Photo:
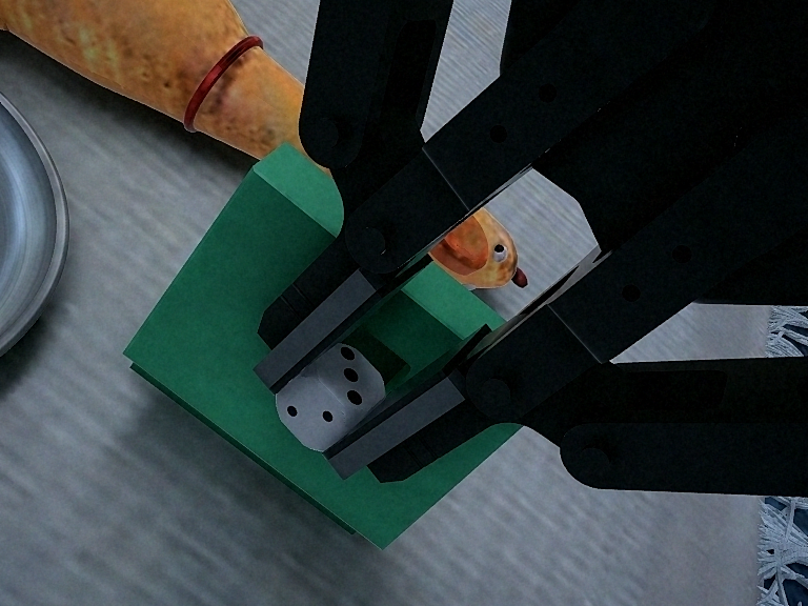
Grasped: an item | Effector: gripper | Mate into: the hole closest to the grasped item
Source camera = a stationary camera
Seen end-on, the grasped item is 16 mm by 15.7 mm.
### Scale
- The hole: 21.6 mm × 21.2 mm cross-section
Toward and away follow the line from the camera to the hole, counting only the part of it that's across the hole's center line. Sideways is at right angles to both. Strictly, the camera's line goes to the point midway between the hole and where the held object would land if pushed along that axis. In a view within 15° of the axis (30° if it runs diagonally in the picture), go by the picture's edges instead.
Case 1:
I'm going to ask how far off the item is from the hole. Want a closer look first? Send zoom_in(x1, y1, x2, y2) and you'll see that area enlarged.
zoom_in(220, 170, 500, 450)
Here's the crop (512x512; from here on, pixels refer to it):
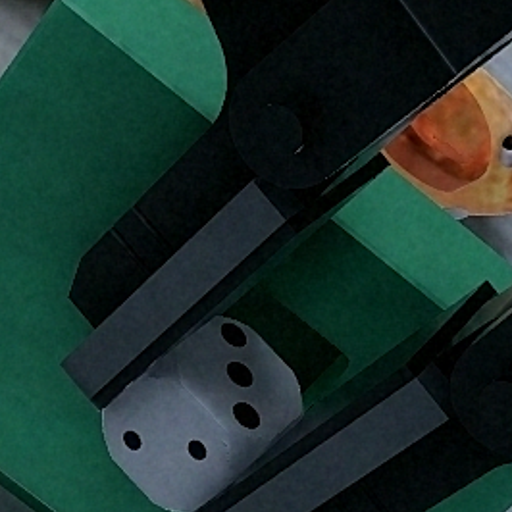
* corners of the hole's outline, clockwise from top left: (215, 251), (354, 361), (254, 464), (121, 360)

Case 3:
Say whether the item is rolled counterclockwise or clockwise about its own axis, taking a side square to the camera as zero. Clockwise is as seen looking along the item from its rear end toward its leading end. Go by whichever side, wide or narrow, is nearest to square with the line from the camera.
counterclockwise

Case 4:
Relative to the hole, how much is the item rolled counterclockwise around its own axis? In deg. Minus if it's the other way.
0.3

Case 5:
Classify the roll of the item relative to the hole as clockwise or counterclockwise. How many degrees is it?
counterclockwise, 0.3 degrees
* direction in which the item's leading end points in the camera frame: [0.45, -0.32, 0.83]

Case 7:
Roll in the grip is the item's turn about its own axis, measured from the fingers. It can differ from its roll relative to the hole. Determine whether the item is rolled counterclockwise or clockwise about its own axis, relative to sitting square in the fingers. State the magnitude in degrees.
counterclockwise, 6.8 degrees
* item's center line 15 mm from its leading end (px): (169, 441)

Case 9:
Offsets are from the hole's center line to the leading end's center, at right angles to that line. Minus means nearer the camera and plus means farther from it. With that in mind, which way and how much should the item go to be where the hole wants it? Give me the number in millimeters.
+3.6 mm

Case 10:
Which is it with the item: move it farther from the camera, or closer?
Move it farther from the camera, 3.6 mm.
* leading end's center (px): (239, 385)
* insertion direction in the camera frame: [0.21, -0.42, 0.88]
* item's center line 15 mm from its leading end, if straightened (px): (202, 456)

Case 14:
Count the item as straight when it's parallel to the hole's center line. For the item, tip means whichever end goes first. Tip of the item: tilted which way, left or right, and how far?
15.1° to the right
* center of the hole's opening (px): (235, 361)
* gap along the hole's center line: 9.5 mm
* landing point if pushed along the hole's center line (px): (260, 346)
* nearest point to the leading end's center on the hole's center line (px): (214, 400)
